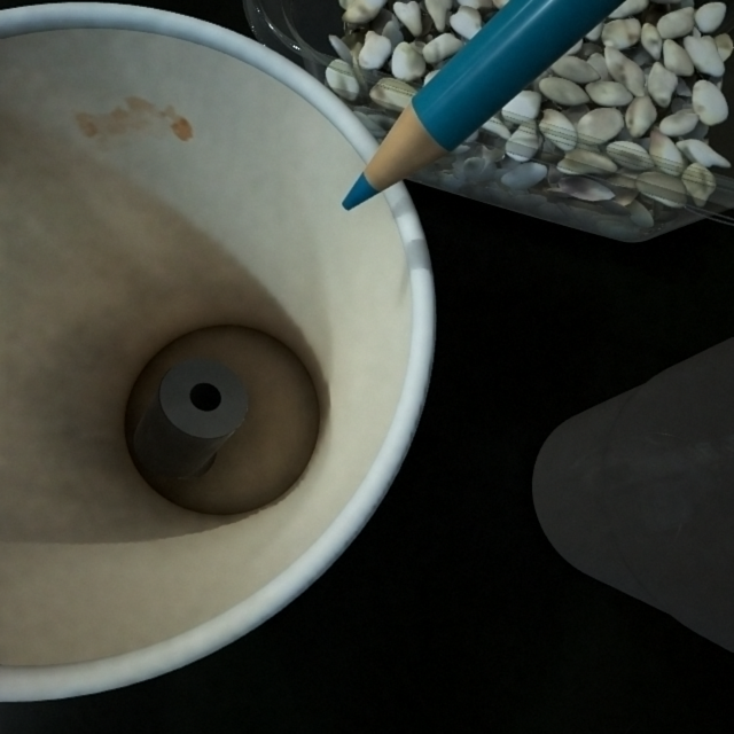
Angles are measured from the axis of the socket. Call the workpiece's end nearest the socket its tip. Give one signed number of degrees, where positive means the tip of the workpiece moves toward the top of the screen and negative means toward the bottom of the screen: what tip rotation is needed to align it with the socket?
4
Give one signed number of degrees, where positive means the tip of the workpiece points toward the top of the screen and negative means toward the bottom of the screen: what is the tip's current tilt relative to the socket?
-4
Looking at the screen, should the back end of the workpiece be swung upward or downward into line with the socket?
downward
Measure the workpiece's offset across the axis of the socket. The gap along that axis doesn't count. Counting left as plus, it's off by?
3 mm
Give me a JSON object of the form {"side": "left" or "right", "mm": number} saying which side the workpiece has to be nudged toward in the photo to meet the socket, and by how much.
{"side": "right", "mm": 3}
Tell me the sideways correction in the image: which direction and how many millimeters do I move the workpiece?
Right, 3 mm
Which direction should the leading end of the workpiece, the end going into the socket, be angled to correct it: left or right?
right
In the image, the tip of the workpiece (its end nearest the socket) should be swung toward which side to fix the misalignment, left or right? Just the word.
right
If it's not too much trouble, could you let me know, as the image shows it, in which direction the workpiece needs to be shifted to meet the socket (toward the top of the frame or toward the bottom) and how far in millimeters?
Toward the top of the frame, 9 mm
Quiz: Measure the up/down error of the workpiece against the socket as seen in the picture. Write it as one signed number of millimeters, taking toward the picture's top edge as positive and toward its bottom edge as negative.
-9 mm
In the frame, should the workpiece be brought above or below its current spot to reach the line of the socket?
Above
